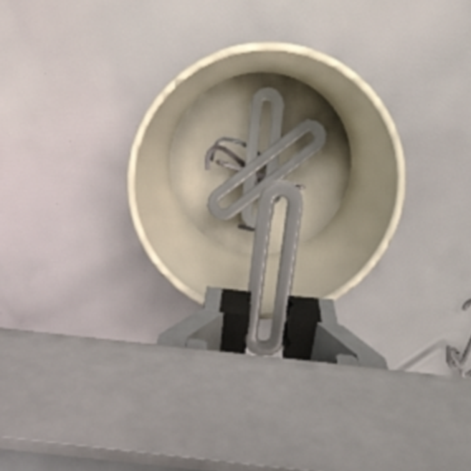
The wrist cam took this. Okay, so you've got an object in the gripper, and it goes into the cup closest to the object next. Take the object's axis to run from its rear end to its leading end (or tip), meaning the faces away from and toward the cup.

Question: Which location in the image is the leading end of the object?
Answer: [271, 269]

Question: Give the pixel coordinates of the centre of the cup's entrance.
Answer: [264, 189]

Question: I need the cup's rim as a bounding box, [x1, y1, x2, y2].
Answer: [134, 50, 398, 312]

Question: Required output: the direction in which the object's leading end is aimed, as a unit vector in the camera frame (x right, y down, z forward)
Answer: [0.05, -0.29, 0.96]

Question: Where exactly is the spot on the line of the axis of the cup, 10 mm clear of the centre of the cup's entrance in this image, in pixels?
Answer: [265, 194]

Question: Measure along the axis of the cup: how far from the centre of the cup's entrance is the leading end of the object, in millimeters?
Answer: Unclear when looking along the axis: roughly 7 to 29 mm. A look from the side would settle it.

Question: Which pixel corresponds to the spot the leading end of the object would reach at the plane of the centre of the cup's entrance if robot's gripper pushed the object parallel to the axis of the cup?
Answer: [269, 257]

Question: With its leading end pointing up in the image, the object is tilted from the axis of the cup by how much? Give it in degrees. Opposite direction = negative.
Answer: +1

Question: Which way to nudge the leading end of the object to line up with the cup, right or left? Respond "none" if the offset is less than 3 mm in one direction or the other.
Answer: none

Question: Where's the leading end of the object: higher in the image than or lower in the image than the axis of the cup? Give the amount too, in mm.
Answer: 24.0 mm lower

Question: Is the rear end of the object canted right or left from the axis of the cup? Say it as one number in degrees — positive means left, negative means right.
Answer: +1
